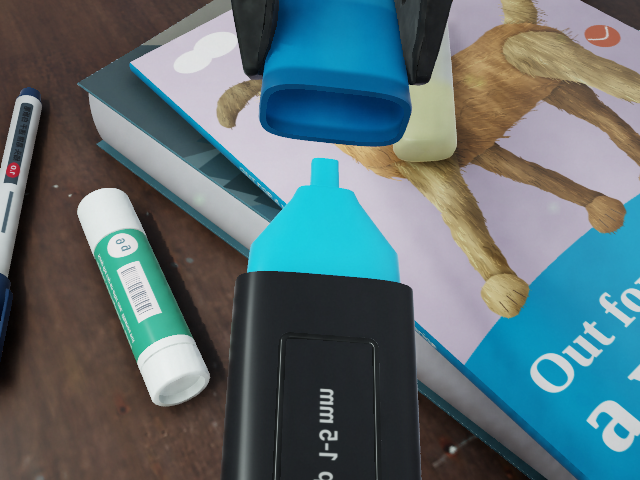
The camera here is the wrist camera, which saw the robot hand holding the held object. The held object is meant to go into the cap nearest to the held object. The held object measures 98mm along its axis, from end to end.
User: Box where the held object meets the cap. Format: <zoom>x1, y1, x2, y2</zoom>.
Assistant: <zoom>170, 0, 470, 300</zoom>
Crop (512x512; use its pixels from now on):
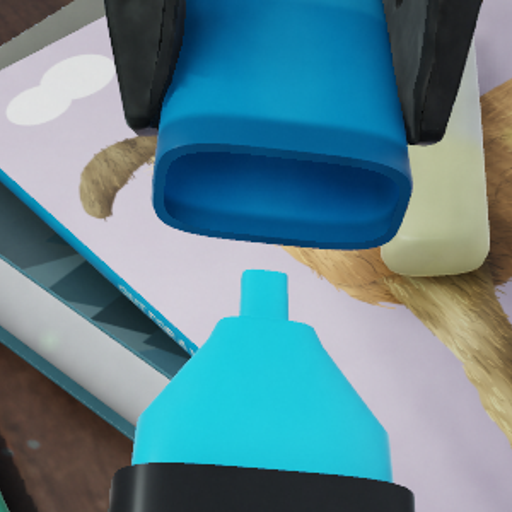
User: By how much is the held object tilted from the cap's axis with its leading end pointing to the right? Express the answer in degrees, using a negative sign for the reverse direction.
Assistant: 1
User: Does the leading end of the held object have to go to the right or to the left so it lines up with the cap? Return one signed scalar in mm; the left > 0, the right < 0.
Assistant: -1.7
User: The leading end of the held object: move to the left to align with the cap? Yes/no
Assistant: no
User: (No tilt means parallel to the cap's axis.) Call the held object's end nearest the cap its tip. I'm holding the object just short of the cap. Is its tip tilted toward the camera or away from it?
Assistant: Toward the camera.
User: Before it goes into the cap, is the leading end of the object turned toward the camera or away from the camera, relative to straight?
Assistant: toward
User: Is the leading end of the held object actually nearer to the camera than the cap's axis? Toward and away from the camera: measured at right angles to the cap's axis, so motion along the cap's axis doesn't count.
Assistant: no
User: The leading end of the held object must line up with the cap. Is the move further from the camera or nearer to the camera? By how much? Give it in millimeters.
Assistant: 0.7 mm nearer
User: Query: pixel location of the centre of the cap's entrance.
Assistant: (281, 199)
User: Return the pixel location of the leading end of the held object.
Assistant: (264, 269)
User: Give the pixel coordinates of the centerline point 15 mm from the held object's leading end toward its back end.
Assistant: (262, 400)
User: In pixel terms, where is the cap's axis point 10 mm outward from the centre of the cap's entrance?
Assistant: (281, 269)
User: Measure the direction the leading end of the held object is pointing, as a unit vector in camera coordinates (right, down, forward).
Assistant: [0.02, -0.88, 0.48]
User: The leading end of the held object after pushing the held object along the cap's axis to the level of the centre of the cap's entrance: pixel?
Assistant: (264, 204)
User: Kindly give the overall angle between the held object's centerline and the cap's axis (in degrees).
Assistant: 8
